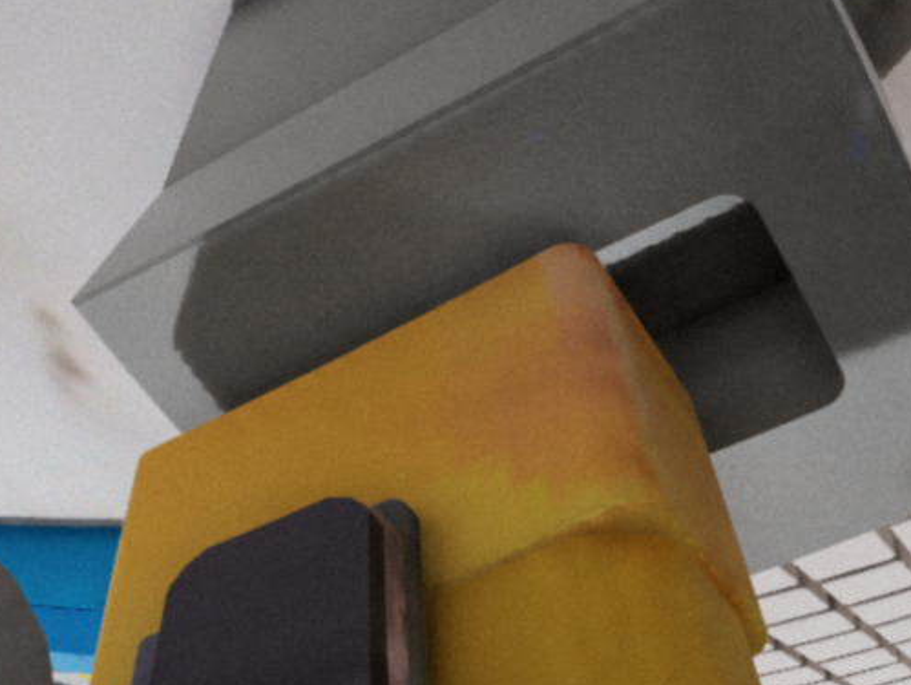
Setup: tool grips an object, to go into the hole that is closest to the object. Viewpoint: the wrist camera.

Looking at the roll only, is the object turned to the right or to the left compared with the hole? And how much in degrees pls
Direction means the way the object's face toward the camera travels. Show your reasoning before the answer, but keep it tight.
Across its leading end, its midline runs from [207, 533] to [645, 327]
Matched to the hole, that would run from [210, 535] to [642, 324]
So it's rolled about 1° to the right
So: right, 1°
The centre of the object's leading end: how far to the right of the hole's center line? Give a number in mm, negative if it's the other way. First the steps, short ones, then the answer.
Leading end at [408, 445], hole at [556, 401]
Gap along the axis ≈ 7.5 mm
Pushed straight in, it lands at [419, 405]
Its miss has a component of 133.7 px to the left
Scale that way ≈ 7.96 px/mm
Offset = 133.7 / 7.96 = 16.8 mm
So: -16.8
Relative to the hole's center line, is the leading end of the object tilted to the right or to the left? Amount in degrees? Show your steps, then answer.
Leading end at [408, 445]
10 mm back along its center line: [410, 504]
If it were straight, that would be at [392, 502]
The difference has a component of 18.0 px to the right
At about 8.78 px/mm, that's 18.0 / 8.78 = 2.1 mm
Its rear end leans asin(2.1 / 10) = 12° that way, so its leading end points to the left
So: left, 12°
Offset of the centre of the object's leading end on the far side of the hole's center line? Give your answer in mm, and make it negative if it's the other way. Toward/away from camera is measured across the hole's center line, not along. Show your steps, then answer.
Leading end at [408, 445], hole at [556, 401]
Gap along the axis ≈ 7.5 mm
Pushed straight in, it lands at [419, 405]
Its miss has a component of 29.2 px further from the camera
Scale that way ≈ 5.87 px/mm
Offset = 29.2 / 5.87 = 5.0 mm
So: 5.0
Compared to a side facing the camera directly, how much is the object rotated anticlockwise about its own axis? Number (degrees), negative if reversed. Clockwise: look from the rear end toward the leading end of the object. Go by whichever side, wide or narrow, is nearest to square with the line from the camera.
32
